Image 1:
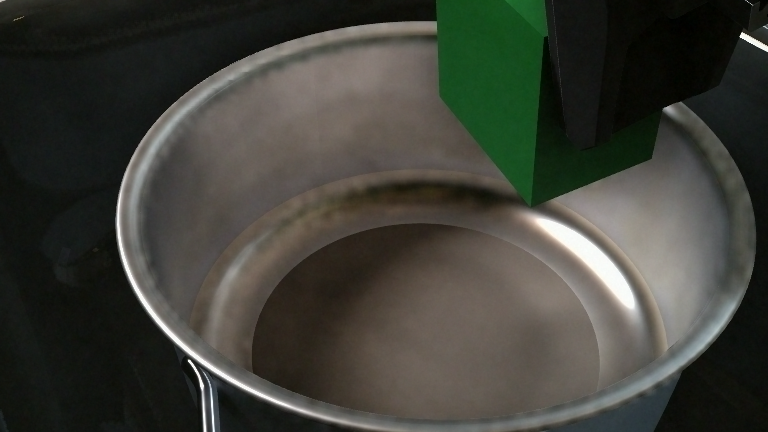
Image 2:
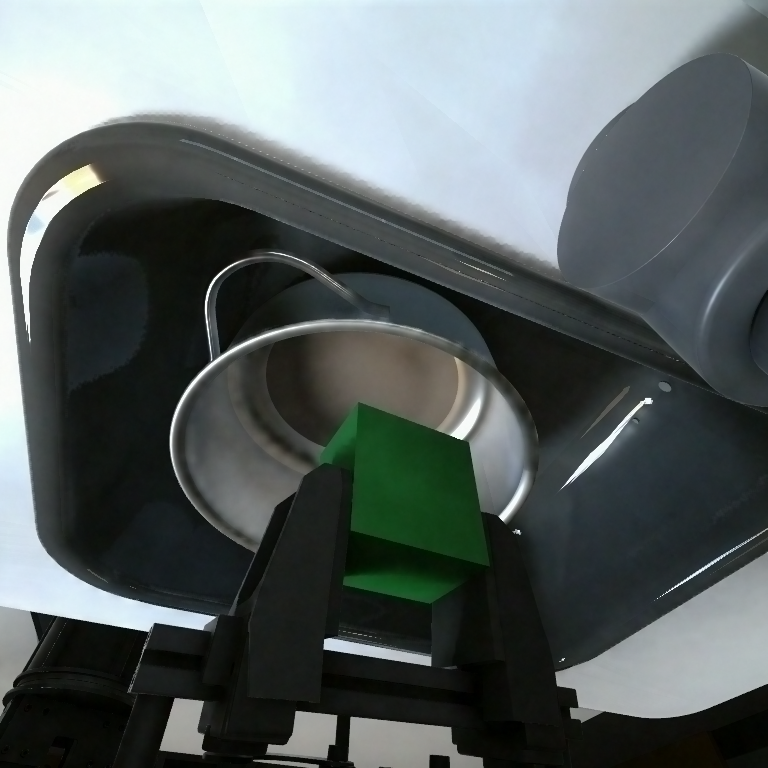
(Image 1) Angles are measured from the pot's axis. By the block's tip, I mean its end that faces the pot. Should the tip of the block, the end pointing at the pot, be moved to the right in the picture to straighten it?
No
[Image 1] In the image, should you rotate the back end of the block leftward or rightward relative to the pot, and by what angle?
Rightward, 3°
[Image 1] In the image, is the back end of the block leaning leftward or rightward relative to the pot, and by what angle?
Leftward, 3°
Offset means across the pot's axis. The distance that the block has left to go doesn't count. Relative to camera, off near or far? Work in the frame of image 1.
Far
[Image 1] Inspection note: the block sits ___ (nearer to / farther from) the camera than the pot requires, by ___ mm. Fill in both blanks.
Farther from, 11 mm
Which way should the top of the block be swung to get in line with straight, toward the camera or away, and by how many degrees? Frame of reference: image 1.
Away from the camera, 6°
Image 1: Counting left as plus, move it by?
21 mm
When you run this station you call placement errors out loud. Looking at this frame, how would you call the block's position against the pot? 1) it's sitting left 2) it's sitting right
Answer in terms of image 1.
2
